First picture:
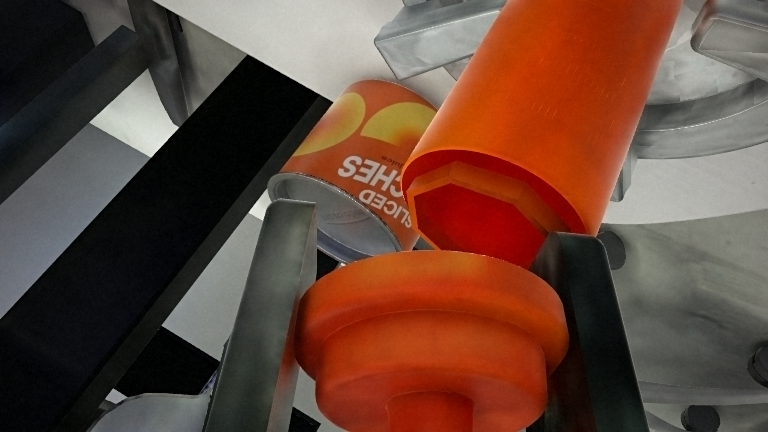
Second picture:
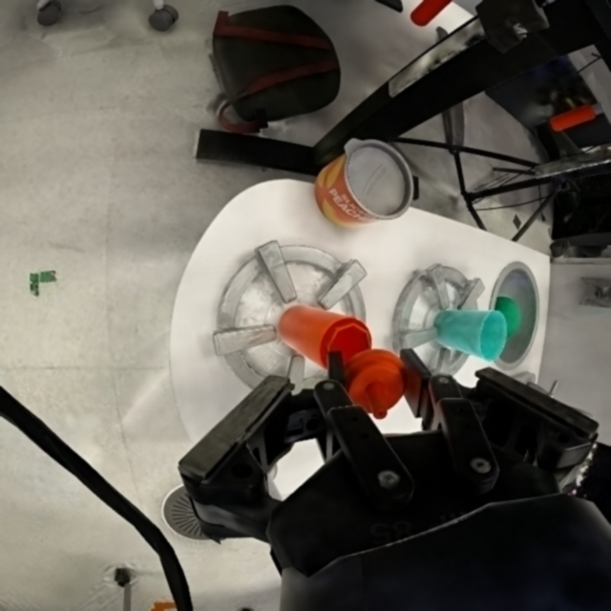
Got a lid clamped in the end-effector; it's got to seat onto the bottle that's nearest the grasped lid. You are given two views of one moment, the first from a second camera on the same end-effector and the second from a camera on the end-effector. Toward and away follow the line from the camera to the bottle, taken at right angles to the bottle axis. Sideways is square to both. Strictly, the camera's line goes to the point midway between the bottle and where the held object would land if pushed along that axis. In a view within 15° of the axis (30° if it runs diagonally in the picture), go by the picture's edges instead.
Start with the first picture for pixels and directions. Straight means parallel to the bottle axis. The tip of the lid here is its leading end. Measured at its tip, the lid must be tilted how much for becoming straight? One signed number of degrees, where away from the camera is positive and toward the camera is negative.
-11°
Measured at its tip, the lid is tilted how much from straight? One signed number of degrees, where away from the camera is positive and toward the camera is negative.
+11°
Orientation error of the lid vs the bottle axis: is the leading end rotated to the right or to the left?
left
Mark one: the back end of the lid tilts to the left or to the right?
right
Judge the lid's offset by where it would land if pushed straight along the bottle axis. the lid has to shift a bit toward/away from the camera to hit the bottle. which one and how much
away, 11.9 mm
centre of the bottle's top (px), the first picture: (479, 236)
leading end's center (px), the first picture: (428, 322)
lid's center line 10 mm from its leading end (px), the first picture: (428, 395)
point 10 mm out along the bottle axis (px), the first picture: (455, 283)
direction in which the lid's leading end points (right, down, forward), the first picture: [0.05, -0.78, 0.62]
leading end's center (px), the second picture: (372, 379)
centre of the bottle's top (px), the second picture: (350, 348)
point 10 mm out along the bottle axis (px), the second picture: (359, 352)
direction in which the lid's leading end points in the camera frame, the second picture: [0.05, -0.26, 0.96]
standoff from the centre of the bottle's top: 22.5 mm
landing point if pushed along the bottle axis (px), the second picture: (351, 368)
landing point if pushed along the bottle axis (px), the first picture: (492, 200)
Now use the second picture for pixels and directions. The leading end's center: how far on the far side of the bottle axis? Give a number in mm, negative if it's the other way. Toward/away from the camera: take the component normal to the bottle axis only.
6.4
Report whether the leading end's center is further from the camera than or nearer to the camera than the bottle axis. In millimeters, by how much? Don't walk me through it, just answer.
6.4 mm further
